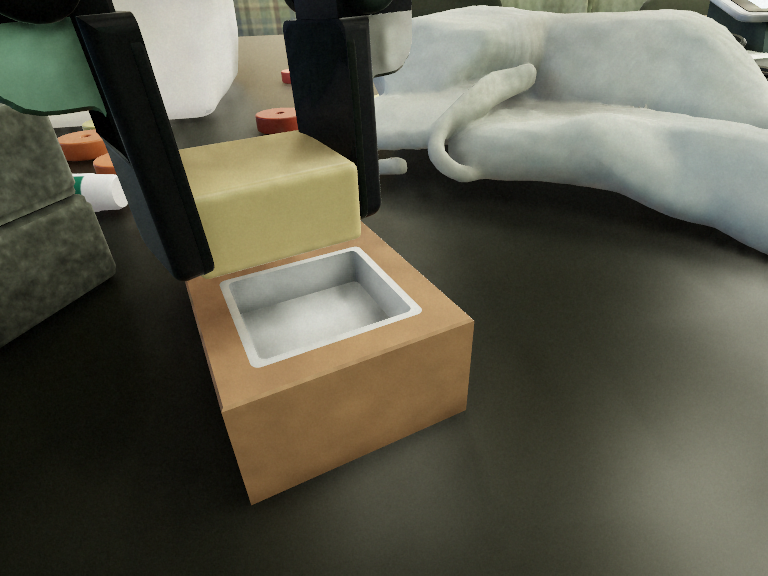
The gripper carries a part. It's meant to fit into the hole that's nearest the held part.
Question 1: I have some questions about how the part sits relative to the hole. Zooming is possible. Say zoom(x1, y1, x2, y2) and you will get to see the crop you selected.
zoom(80, 0, 530, 450)
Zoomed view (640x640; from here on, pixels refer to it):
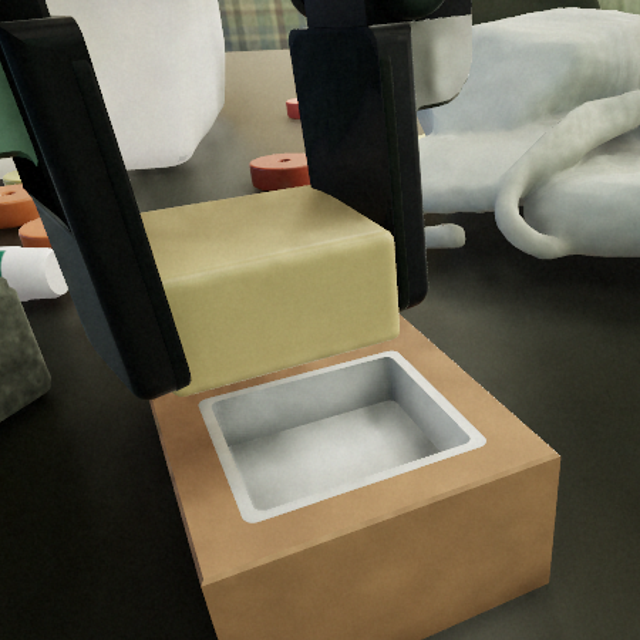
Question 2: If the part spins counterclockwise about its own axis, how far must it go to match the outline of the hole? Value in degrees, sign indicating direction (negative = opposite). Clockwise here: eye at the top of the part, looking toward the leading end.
-1.7
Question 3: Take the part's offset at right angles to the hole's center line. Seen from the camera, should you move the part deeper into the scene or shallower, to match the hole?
Shallower
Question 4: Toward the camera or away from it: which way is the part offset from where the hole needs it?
Away
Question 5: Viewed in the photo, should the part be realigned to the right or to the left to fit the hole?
Right
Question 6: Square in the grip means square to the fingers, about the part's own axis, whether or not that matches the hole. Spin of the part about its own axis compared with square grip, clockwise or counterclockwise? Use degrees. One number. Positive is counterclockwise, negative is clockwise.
-9.2
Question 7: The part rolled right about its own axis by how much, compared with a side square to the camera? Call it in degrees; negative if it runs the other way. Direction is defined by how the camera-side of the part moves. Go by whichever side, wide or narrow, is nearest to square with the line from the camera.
12.2
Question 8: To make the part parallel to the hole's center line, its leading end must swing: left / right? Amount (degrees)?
0.0 degrees
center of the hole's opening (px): (334, 421)
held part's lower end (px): (264, 327)
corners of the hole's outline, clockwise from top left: (209, 403), (390, 355), (474, 441), (256, 513)
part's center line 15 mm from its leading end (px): (246, 230)
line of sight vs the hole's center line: 56.6 degrees
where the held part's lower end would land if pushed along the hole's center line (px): (280, 412)
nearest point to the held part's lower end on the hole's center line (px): (322, 334)
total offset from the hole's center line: 10 mm
